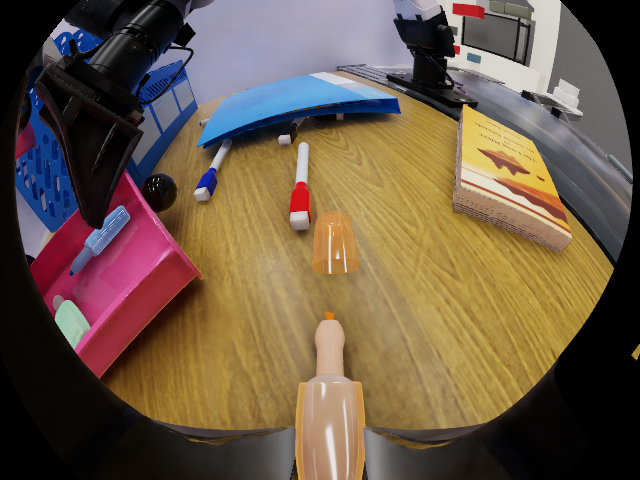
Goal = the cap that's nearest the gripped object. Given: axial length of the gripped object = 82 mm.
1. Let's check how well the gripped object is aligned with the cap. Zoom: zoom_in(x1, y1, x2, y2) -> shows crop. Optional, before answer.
zoom_in(230, 220, 440, 430)
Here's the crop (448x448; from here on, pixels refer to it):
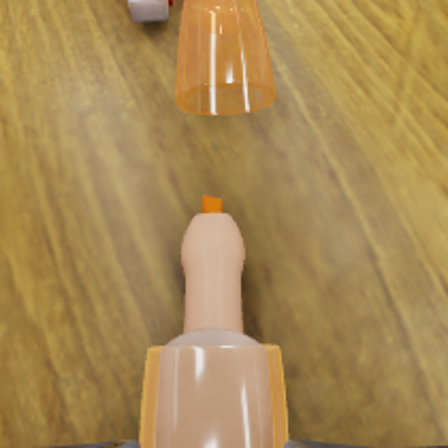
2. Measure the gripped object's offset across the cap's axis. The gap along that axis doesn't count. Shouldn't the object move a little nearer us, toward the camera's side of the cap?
No
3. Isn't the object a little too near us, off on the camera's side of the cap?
Yes
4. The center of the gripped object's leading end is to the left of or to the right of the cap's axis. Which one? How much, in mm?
Left, 4.1 mm
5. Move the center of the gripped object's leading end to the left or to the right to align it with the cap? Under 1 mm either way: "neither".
Right
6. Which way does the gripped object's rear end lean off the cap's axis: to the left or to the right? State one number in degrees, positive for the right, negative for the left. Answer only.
-1
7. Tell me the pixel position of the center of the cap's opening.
[225, 99]
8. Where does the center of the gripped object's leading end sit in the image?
[211, 195]
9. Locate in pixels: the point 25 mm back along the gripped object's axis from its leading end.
[213, 308]
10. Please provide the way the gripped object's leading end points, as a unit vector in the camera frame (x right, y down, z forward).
[0.01, -0.76, 0.66]
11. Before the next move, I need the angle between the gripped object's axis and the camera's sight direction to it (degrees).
67°
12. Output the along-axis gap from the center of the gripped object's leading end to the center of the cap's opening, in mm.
26.3 mm
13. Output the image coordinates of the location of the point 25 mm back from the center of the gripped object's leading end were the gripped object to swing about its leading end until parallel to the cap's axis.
[215, 308]
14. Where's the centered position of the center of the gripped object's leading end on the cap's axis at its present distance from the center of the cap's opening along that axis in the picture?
[231, 198]
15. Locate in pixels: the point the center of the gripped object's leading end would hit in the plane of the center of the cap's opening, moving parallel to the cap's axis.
[208, 94]
